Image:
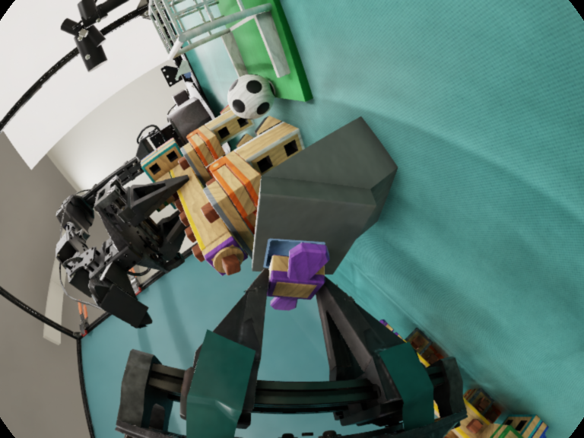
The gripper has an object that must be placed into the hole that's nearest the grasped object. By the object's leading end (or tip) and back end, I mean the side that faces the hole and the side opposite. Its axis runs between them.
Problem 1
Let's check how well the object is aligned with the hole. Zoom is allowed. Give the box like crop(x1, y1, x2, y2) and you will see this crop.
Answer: crop(230, 190, 350, 310)
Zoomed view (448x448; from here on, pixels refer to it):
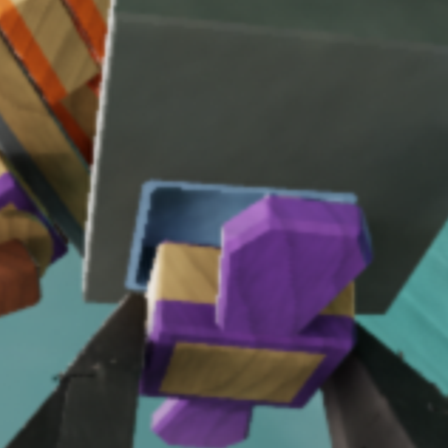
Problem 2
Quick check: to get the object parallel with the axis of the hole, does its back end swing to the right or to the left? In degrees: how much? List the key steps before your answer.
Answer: Leading end at (239, 290)
10 mm back along its center line: (238, 343)
If it were straight, that would be at (242, 341)
The difference has a component of 3.9 px to the left
At about 5.98 px/mm, that's 3.9 / 5.98 = 0.7 mm
Its back end leans asin(0.7 / 10) = 4° that way, so its leading end points to the right
Final answer: 4 degrees right
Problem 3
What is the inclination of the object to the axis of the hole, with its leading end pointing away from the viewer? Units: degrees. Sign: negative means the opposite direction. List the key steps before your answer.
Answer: Leading end at (239, 290)
10 mm back along its center line: (238, 343)
If it were straight, that would be at (242, 341)
The difference has a component of 1.2 px away from the viewer
At about 2.57 px/mm, that's 1.2 / 2.57 = 0.5 mm
Its back end leans asin(0.5 / 10) = 3° that way, so its leading end points toward the viewer
Final answer: -3
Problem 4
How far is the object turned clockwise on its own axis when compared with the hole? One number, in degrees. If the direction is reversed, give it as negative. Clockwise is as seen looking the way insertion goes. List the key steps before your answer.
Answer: Across its leading end, its midline runs from (148, 280) to (326, 298)
Matched to the hole, that would run from (148, 280) to (327, 297)
So it's rolled about 1° clockwise
Final answer: 1
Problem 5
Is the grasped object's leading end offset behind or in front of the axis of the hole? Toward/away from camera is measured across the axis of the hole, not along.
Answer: in front
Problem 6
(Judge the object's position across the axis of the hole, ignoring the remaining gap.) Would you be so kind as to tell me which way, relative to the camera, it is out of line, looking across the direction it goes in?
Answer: Toward the camera
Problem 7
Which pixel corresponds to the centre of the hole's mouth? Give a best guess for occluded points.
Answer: (234, 245)
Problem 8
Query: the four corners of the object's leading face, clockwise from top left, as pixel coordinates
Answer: (159, 236), (353, 256), (304, 333), (139, 317)
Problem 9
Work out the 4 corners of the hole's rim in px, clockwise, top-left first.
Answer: (153, 186), (346, 199), (300, 293), (134, 285)
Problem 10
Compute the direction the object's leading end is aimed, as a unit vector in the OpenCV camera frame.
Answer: [0.02, -0.79, 0.61]
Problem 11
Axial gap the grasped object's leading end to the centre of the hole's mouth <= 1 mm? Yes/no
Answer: no
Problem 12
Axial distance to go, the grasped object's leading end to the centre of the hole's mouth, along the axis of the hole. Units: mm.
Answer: 13.1 mm
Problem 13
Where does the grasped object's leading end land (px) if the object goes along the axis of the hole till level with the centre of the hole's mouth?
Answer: (235, 227)
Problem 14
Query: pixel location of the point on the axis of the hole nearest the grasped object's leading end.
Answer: (237, 307)
